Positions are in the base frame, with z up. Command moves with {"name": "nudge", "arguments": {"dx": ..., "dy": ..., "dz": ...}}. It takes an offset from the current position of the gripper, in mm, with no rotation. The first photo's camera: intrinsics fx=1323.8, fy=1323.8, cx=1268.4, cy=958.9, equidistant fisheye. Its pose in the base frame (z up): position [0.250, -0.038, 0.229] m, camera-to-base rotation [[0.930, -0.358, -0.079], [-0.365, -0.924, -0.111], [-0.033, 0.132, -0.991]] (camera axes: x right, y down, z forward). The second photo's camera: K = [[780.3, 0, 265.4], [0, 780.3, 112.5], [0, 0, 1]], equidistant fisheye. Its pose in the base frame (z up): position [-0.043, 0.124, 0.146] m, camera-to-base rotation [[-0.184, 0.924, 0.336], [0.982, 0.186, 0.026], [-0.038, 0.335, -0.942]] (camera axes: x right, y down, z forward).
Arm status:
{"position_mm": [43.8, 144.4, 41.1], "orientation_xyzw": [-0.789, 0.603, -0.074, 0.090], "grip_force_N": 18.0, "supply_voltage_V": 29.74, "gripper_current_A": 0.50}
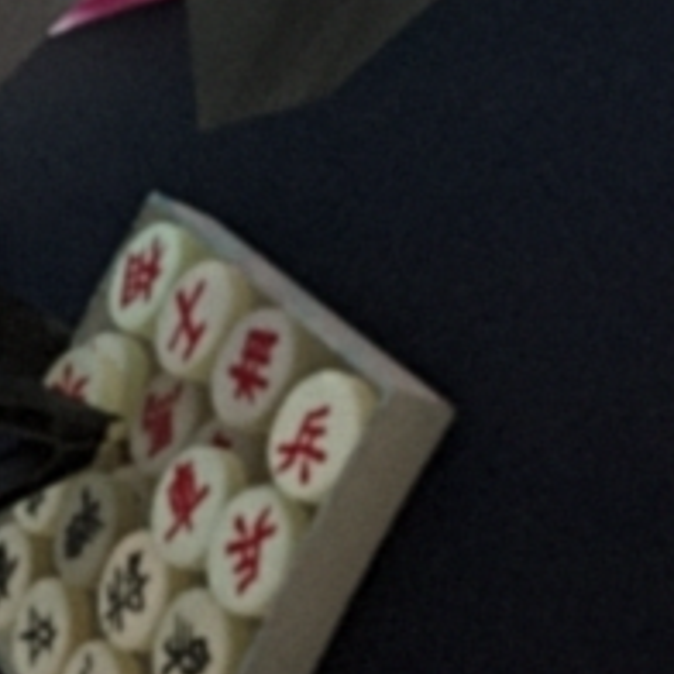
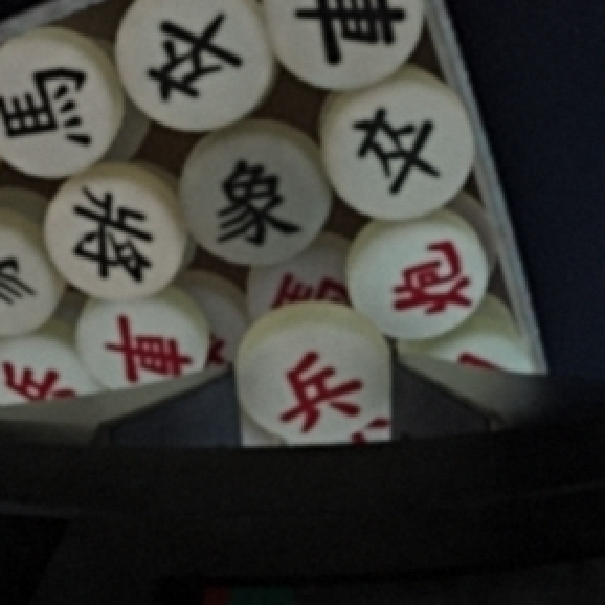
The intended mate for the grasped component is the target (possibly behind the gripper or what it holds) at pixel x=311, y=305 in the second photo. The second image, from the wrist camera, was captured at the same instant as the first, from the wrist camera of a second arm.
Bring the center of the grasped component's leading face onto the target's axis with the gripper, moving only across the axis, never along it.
{"name": "nudge", "arguments": {"dx": 2.7, "dy": 0.4, "dz": 0.0}}
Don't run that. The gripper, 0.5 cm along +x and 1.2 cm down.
{"name": "nudge", "arguments": {"dx": 5.0, "dy": 0.0, "dz": -12.0}}
